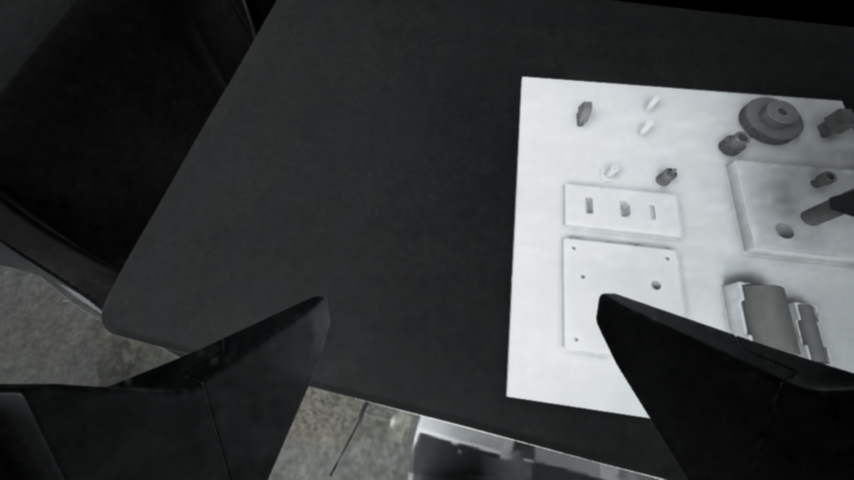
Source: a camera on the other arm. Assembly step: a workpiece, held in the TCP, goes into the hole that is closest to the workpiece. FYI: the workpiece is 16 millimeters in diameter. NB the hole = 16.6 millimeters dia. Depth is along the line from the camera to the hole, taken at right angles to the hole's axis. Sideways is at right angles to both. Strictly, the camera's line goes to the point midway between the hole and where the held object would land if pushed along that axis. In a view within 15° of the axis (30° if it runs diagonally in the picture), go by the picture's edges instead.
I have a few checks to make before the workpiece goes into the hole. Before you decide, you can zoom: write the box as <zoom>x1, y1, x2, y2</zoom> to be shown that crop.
<zoom>750, 170, 850, 270</zoom>
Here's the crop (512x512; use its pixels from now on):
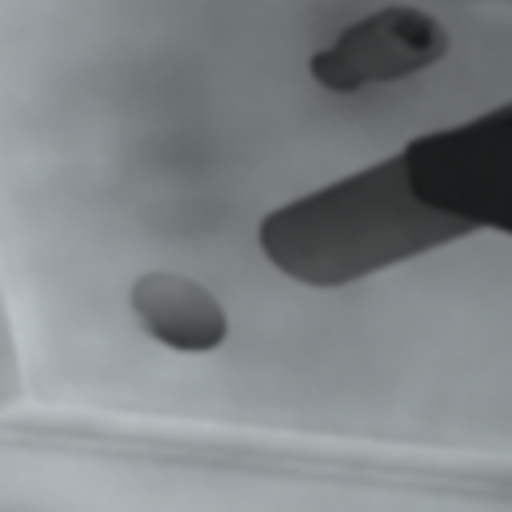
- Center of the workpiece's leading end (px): (305, 248)
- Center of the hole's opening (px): (179, 310)
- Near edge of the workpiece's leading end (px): (270, 263)
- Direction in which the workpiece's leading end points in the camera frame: [0.02, 0.39, 0.92]
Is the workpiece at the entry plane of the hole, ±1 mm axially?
No
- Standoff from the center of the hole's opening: 23.9 mm
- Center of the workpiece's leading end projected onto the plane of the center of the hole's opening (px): (179, 300)
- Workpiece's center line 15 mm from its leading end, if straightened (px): (393, 212)
